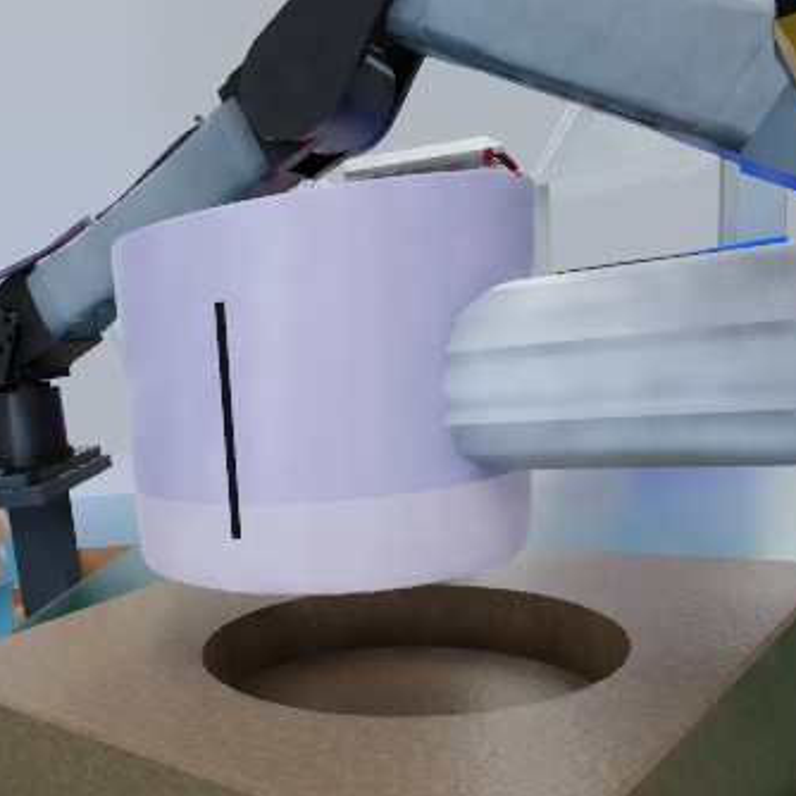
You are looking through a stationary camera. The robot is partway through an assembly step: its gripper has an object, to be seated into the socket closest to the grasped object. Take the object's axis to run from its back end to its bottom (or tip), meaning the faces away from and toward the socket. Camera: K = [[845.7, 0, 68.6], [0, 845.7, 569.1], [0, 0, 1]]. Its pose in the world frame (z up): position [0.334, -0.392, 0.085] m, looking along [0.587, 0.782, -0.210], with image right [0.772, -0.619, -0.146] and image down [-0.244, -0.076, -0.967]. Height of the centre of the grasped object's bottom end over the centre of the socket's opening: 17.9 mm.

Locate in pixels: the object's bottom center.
(323, 546)
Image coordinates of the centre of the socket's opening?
(397, 637)
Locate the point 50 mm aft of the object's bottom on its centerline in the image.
(309, 246)
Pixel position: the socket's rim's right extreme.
(623, 627)
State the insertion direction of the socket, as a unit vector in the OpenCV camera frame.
[0.15, 0.97, 0.21]
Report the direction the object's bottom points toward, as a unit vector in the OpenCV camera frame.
[0.12, 0.96, 0.24]
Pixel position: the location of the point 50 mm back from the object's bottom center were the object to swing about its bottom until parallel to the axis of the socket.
(298, 248)
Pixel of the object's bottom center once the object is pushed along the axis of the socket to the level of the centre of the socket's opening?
(332, 643)
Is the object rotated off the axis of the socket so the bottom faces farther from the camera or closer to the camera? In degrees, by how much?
farther, 1 degree
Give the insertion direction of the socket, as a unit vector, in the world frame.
[0.00, 0.00, -1.00]
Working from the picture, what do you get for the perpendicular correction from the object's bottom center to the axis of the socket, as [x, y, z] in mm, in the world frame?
[7.4, -8.4, 0.0]
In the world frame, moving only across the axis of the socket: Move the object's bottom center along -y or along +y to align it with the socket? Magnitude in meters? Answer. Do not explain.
-y, 0.0084 m
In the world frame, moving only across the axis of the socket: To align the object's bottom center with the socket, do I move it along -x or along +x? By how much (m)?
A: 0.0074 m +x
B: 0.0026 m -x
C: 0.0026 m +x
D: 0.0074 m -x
A
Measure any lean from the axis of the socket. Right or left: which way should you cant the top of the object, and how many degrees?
Left, 2 degrees
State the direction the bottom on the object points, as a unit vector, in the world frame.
[-0.01, 0.04, -1.00]
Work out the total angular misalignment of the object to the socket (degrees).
2 degrees
